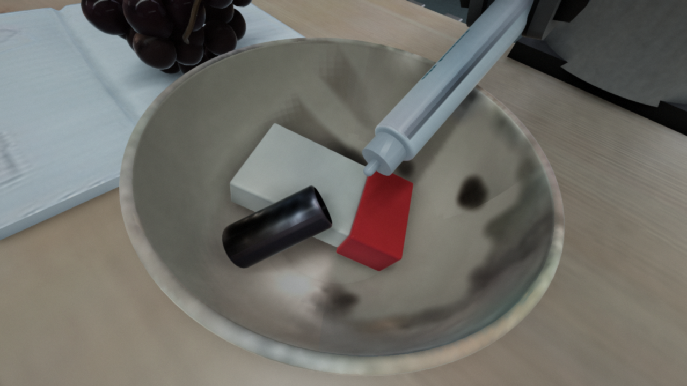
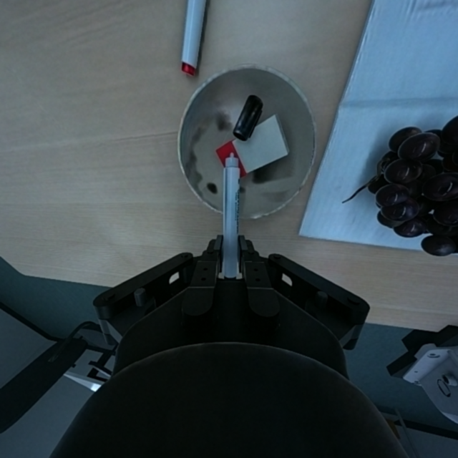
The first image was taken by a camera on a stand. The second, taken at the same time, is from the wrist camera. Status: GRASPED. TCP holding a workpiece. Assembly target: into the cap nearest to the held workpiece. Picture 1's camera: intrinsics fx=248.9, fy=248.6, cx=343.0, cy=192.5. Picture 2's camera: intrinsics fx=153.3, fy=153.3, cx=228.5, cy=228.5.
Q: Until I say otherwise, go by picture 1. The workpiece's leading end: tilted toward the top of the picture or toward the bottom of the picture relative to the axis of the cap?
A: down
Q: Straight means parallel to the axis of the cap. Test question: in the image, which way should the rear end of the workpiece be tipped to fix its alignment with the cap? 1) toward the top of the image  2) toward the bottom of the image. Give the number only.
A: 2
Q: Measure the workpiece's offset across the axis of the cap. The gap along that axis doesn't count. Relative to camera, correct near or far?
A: Far
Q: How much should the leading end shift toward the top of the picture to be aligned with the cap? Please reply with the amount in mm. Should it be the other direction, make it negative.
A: -2.8
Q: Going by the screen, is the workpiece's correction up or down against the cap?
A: The correction is down on the screen.
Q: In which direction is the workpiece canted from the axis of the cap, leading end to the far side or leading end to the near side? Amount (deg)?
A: near side, 14°
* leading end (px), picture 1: (365, 174)
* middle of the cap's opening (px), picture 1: (323, 205)
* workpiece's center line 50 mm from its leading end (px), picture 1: (460, 69)
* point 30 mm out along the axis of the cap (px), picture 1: (408, 163)
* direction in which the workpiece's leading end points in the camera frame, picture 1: [-0.66, 0.73, -0.19]
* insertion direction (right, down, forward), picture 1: [-0.90, 0.44, 0.03]
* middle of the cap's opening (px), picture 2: (239, 136)
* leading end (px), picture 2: (232, 152)
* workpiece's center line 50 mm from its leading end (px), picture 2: (231, 208)
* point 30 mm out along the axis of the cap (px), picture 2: (225, 168)
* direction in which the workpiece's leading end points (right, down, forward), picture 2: [0.01, -0.98, -0.22]
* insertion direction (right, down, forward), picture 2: [0.44, -0.87, -0.21]
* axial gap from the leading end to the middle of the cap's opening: 15.9 mm
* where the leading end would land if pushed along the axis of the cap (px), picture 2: (240, 135)
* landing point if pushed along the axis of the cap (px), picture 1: (317, 198)
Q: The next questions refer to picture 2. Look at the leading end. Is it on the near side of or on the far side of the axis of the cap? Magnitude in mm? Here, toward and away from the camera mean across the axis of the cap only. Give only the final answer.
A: near side, 5.0 mm
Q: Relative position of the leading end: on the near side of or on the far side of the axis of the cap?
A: near side
